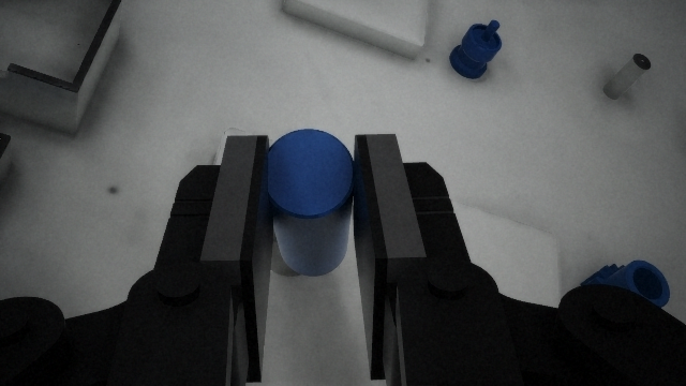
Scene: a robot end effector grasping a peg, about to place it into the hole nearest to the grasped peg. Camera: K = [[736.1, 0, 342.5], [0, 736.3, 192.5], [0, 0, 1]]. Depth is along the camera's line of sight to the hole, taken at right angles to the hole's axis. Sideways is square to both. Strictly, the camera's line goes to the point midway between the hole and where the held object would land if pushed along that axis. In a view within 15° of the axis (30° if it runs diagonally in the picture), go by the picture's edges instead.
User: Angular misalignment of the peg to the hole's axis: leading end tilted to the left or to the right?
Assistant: Right
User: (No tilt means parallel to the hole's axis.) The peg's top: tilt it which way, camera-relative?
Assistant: Away from the camera.
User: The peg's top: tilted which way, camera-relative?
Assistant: Toward the camera.
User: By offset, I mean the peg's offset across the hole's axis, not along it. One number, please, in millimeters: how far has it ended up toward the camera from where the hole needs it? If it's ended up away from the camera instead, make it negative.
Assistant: +7.2 mm
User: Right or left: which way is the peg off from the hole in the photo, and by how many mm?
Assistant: Right, 5.0 mm
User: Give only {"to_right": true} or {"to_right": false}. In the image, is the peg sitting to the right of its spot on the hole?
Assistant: {"to_right": true}
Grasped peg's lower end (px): (313, 243)
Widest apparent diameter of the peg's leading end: 69 px
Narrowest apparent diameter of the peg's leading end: 66 px
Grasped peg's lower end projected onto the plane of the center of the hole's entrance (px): (290, 277)
